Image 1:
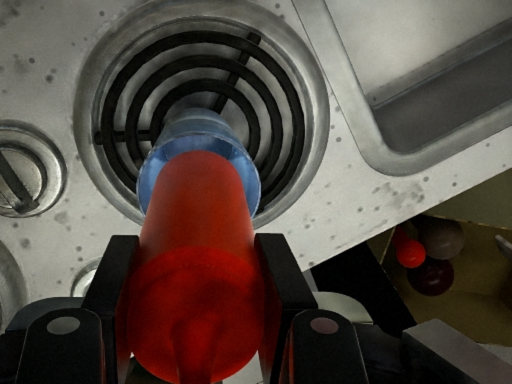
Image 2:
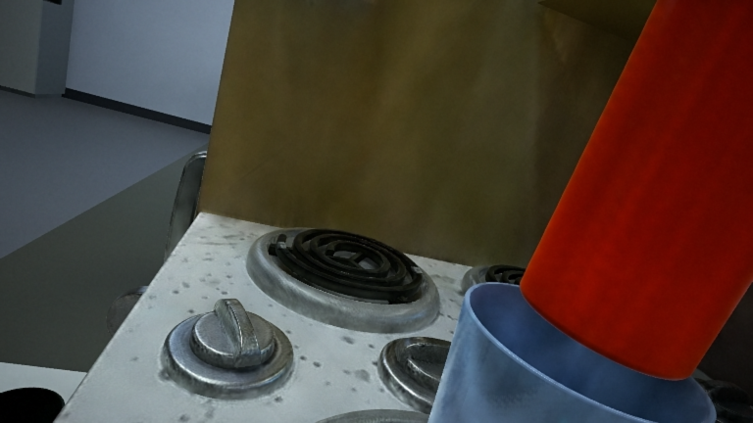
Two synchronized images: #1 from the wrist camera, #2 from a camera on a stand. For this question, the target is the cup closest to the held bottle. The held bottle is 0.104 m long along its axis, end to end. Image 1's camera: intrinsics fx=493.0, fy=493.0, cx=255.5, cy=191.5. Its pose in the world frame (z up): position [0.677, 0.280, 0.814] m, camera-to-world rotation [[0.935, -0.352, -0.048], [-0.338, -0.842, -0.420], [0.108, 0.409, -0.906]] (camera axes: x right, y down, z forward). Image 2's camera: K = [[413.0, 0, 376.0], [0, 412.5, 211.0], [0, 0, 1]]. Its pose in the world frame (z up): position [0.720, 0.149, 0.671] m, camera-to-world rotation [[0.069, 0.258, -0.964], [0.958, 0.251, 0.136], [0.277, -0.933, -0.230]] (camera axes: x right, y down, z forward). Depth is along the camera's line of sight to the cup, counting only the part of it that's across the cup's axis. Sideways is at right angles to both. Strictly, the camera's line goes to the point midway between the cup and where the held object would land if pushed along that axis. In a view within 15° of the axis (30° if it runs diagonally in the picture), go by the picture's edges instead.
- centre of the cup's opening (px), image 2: (577, 340)
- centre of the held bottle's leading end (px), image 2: (595, 326)
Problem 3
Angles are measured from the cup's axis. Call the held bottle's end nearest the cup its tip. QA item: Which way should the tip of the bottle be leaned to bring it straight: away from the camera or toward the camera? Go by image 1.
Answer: The tip should be leaned 4° toward the camera.
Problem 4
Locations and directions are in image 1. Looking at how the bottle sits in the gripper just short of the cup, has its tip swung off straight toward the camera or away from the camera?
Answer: Its tip has swung 4° away from the camera.
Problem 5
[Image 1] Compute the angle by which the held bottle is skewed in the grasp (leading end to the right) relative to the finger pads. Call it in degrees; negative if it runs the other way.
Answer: +1
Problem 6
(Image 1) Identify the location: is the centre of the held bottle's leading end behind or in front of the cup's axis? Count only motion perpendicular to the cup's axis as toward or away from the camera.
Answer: in front
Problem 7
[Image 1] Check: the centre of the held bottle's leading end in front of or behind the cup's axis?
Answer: in front
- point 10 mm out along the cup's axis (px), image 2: (596, 297)
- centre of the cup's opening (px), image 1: (199, 192)
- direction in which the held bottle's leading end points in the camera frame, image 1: [-0.10, -0.34, 0.93]
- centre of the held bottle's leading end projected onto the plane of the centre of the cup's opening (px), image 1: (199, 187)
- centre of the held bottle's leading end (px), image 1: (199, 191)
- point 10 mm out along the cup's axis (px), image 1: (199, 203)
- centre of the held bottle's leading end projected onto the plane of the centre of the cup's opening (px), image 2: (587, 343)
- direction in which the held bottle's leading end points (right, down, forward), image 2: [-0.34, 0.91, 0.24]
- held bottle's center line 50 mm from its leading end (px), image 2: (729, 86)
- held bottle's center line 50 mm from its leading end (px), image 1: (197, 251)
